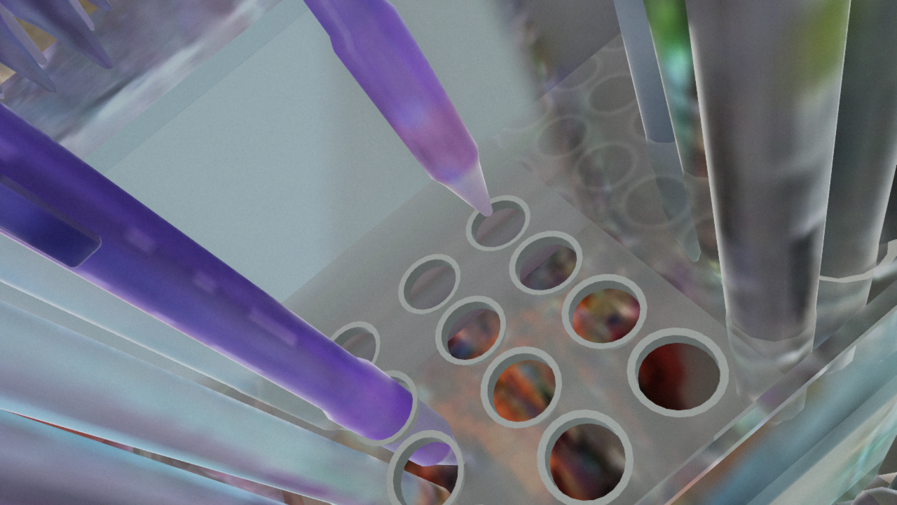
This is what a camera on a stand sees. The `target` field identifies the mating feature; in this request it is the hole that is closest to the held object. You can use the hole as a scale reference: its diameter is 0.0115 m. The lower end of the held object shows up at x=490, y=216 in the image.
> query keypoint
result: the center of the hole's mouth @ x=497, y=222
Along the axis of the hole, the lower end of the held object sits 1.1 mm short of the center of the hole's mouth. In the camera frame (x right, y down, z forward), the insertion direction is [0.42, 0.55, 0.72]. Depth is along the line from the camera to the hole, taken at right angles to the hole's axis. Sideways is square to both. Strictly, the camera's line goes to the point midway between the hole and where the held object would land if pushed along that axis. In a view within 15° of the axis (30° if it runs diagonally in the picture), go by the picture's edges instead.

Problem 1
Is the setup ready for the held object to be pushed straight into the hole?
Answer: No. Tilt the held object's back end 6 degrees to the near side, pivoting on its bottom. Then guide it straight in.
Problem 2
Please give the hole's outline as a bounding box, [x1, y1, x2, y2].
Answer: [470, 199, 525, 246]
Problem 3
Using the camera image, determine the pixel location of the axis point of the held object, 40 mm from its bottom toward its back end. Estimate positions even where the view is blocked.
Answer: x=378, y=50
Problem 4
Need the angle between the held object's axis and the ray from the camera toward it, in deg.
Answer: 51 degrees
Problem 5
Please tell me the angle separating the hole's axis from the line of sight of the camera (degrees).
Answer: 43 degrees
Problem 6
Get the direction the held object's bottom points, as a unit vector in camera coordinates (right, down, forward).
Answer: [0.48, 0.60, 0.64]
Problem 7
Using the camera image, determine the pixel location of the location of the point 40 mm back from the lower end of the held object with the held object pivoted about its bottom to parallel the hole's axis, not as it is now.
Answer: x=392, y=55
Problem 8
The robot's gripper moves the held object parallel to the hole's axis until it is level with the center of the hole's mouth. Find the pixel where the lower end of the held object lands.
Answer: x=492, y=219
